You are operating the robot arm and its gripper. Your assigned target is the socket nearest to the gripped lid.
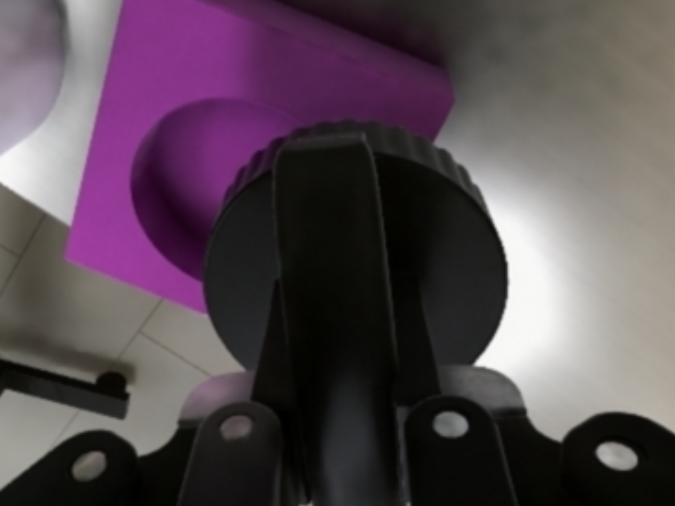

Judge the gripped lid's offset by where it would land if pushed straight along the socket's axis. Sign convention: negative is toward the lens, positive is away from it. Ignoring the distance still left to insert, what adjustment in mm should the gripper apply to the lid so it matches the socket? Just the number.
18.1
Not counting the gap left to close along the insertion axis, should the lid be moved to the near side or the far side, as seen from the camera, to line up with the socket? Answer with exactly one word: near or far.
far
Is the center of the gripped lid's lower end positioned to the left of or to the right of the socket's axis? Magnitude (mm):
34.8 mm right
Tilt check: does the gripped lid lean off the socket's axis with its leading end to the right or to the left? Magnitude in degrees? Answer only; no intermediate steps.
3 degrees left
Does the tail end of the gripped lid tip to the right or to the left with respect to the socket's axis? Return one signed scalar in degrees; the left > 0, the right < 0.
-3
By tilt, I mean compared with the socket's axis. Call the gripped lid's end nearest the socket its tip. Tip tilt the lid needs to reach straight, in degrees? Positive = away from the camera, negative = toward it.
-4°
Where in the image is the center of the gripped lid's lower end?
[350, 247]
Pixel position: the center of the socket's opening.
[235, 201]
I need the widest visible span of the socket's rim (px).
220
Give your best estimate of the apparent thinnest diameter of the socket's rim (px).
188
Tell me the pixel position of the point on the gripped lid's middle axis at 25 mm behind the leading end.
[350, 302]
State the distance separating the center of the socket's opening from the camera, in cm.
19.9 cm
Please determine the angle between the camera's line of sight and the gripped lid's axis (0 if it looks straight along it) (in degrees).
29
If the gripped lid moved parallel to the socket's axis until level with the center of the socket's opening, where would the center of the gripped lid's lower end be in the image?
[357, 186]
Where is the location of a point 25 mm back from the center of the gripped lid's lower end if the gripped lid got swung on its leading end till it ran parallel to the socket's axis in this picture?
[343, 307]
